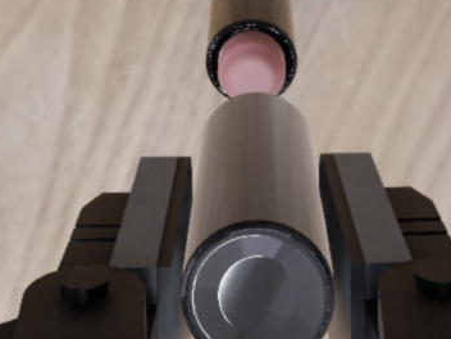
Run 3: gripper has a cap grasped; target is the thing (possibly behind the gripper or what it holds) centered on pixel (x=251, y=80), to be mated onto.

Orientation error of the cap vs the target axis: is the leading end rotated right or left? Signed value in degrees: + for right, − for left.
0
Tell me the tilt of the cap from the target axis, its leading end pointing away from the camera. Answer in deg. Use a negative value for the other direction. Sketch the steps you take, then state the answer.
If it were straight, the cap would be seen about 28° from end-on
It's seen about 18° from end-on
Its tail end leans 28 - 18 = 10° towards the camera, so its leading end points away from the camera
Answer: 10
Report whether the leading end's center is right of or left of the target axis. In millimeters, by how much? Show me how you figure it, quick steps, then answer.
Leading end at (256, 147), target at (251, 80)
Gap along the axis ≈ 5.1 mm
Pushed straight on, it lands at (256, 132)
Its miss has a component of 4.3 px right
Scale that way ≈ 5.93 px/mm
Offset = 4.3 / 5.93 = 0.7 mm
Answer: right, 0.7 mm
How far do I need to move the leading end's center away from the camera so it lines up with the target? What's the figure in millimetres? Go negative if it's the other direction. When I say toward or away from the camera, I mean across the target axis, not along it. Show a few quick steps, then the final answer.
Leading end at (256, 147), target at (251, 80)
Gap along the axis ≈ 5.1 mm
Pushed straight on, it lands at (256, 132)
Its miss has a component of 52.4 px away from the camera
Scale that way ≈ 5.42 px/mm
Offset = 52.4 / 5.42 = 9.7 mm
Answer: -9.7
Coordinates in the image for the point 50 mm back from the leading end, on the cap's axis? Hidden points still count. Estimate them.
(258, 275)
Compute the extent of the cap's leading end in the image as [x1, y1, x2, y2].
[201, 92, 312, 202]
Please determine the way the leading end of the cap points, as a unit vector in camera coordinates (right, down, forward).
[0.02, -0.08, 1.00]
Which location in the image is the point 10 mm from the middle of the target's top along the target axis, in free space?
(251, 107)
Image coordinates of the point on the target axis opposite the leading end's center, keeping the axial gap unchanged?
(251, 93)
